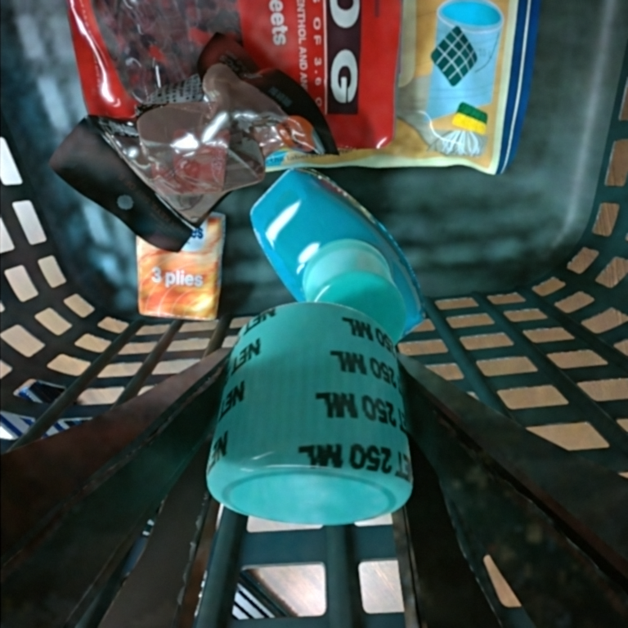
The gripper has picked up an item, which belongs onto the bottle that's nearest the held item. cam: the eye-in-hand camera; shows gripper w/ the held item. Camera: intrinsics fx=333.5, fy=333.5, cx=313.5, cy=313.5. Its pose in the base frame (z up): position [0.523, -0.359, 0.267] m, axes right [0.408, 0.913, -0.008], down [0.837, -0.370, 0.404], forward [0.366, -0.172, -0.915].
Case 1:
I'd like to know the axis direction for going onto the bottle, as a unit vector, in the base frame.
[0.00, 0.00, -1.00]

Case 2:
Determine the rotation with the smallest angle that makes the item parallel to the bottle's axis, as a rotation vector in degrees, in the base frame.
[-10, -19, 0]

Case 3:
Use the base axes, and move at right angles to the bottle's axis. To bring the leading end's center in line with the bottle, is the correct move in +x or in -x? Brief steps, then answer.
Move right ≈ 10.3 mm, along [0.29, 0.96, 0.00]
Move away from the camera ≈ -1.3 mm, along [0.96, -0.29, 0.00]
x: 10.3 × 0.29 + -1.3 × 0.96 = 1.7 mm
Final answer: +x

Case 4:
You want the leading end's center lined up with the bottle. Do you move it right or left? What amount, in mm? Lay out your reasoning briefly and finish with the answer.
Leading end at (314, 354), bottle at (356, 322)
Gap along the axis ≈ 10.8 mm
Pushed straight on, it lands at (314, 331)
Its miss has a component of 42.9 px left
Scale that way ≈ 4.18 px/mm
Offset = 42.9 / 4.18 = 10.3 mm
Final answer: right, 10.3 mm

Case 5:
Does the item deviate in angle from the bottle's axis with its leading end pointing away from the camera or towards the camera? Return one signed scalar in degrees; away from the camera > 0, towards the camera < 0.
-21

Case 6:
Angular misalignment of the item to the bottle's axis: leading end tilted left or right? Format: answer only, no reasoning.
right

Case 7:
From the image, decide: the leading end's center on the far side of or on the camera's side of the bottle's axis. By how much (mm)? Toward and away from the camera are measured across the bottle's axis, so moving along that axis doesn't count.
far side, 1.3 mm

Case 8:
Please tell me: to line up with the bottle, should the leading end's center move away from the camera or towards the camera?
towards

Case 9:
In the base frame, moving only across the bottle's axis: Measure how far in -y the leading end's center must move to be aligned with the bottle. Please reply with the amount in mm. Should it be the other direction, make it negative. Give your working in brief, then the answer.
Move right ≈ 10.3 mm, along [0.29, 0.96, 0.00]
Move away from the camera ≈ -1.3 mm, along [0.96, -0.29, 0.00]
y: 10.3 × 0.96 + -1.3 × -0.29 = 10.3 mm
Final answer: -10.3

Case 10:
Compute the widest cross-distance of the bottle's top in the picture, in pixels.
102 px

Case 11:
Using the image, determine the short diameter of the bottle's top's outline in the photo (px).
89 px

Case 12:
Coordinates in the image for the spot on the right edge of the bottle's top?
(407, 316)

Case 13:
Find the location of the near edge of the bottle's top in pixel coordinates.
(352, 273)

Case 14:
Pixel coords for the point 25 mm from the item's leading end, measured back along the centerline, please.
(309, 479)

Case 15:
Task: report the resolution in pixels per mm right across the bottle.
4.2

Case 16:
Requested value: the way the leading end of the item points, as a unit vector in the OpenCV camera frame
[0.03, -0.71, 0.70]

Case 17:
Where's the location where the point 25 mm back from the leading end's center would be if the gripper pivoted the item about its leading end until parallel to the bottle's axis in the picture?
(312, 444)

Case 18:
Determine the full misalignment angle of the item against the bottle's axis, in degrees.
21°
